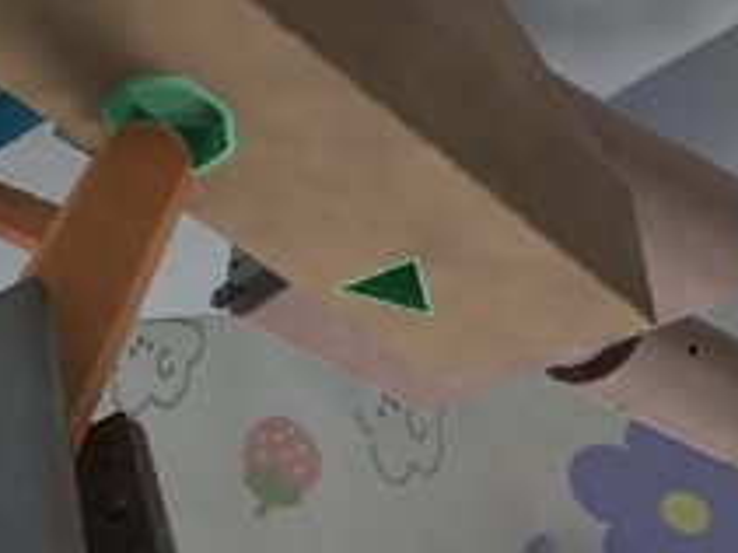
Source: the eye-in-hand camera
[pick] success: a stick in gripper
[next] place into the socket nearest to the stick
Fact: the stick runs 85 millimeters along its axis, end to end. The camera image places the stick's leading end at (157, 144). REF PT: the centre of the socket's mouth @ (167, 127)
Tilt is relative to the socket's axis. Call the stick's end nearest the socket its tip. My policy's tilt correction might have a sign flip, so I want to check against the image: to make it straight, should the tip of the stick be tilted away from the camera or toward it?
The tip should be tilted toward the camera.
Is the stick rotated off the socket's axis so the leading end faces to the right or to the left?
Right
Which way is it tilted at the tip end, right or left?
right
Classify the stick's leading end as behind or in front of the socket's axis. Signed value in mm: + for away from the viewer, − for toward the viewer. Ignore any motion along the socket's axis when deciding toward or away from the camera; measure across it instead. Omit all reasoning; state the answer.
+2.3
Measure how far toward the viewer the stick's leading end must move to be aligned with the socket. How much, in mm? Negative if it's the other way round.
+2.3
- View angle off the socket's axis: 47°
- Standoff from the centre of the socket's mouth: 2.7 mm
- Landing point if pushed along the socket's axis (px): (160, 134)
